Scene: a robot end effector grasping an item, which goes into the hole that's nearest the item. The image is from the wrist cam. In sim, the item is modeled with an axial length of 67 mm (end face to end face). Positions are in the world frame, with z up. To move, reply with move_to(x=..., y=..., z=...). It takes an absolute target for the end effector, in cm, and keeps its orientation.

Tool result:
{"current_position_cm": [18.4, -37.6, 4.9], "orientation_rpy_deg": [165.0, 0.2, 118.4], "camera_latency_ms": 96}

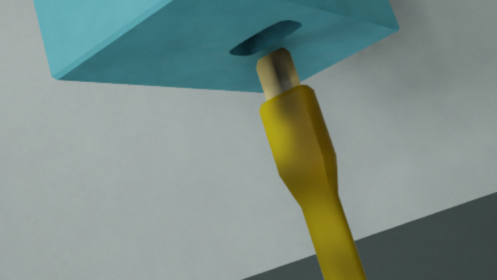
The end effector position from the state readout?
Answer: [18.4, -37.6, 4.9]
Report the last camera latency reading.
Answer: 96 ms
